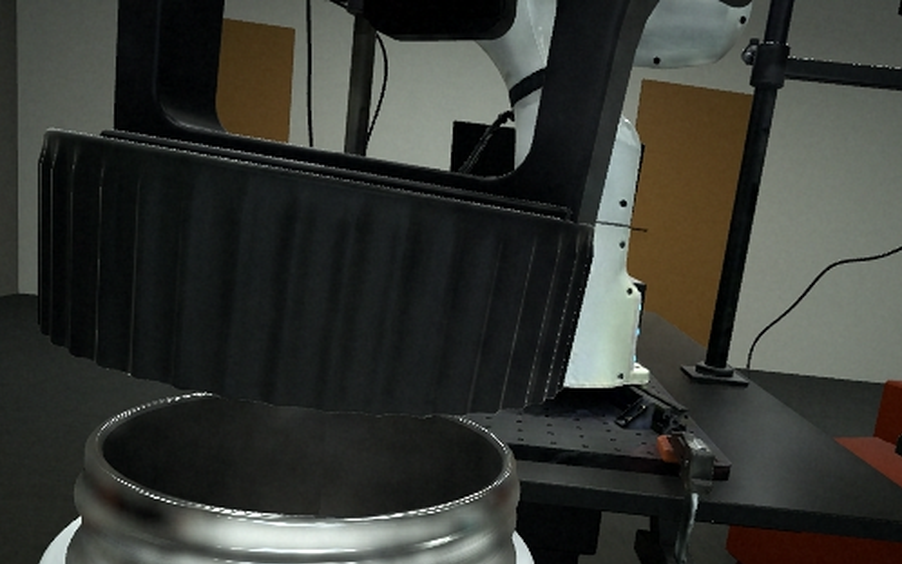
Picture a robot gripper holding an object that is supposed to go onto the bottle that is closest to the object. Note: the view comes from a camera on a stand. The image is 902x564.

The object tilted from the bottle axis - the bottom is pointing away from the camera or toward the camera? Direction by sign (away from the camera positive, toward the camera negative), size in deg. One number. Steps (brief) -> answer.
If it were straight, the object would be seen about 79° from end-on
It's seen about 78° from end-on
Its rear end leans 79 - 78 = 1° toward the camera, so its bottom points away from the camera
Answer: 1
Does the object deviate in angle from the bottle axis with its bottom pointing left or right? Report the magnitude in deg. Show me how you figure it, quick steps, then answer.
Bottom at (325, 342)
30 mm back along its center line: (352, 122)
If it were straight, that would be at (343, 120)
The difference has a component of 9.5 px right
At about 7.8 px/mm, that's 9.5 / 7.8 = 1.2 mm
Its rear end leans asin(1.2 / 30) = 2° that way, so its bottom points left
Answer: 2° left
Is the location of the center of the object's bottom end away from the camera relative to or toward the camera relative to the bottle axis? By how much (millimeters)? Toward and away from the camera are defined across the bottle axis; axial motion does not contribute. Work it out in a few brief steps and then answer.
Bottom at (325, 342), bottle at (316, 436)
Gap along the axis ≈ 13.5 mm
Pushed straight on, it lands at (317, 434)
Its miss has a component of 2.2 px away from the camera
Scale that way ≈ 2.14 px/mm
Offset = 2.2 / 2.14 = 1.0 mm
Answer: 1.0 mm away
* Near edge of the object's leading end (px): (319, 413)
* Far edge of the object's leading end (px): (328, 304)
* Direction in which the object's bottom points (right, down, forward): [-0.17, 0.97, 0.19]
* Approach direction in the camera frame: [-0.13, 0.97, 0.19]
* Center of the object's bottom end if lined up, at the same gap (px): (324, 343)
